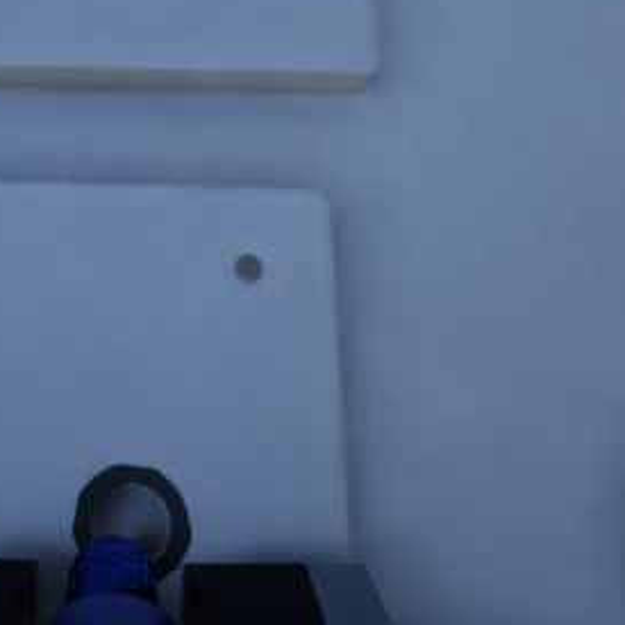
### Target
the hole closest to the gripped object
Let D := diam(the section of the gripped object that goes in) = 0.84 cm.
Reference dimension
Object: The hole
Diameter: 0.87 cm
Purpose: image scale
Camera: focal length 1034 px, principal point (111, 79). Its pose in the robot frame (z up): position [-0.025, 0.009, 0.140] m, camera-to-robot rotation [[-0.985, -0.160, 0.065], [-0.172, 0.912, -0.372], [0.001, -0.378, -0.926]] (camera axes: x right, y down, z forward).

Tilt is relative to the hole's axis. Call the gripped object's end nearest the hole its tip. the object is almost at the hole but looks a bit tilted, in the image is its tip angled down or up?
its tip is angled up.
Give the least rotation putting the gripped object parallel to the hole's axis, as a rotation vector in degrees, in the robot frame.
[17, 1, 0]
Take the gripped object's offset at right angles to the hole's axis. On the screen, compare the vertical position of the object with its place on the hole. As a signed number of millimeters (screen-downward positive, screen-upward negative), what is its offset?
+4.3 mm
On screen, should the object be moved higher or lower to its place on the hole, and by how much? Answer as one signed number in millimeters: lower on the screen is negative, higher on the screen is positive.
+4.3 mm
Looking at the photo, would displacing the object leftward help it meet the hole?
No
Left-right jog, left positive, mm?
-2.1 mm
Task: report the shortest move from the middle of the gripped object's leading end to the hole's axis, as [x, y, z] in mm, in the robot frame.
[-1.4, -4.6, 0.0]
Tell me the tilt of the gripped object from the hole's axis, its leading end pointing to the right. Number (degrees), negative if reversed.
2
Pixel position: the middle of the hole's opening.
(131, 525)
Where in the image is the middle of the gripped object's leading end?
(112, 577)
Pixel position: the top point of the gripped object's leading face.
(111, 531)
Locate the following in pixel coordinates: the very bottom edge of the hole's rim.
(131, 570)
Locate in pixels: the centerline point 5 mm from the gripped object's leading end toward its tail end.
(110, 598)
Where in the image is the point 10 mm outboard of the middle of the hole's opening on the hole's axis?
(133, 527)
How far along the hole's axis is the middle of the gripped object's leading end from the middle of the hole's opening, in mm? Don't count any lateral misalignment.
Hard to tell from nearly end-on: probably 9 to 22 mm. A look from the side would settle it.
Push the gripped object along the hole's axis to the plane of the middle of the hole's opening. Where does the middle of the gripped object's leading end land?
(112, 568)
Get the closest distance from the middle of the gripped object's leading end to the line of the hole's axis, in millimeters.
4.8 mm
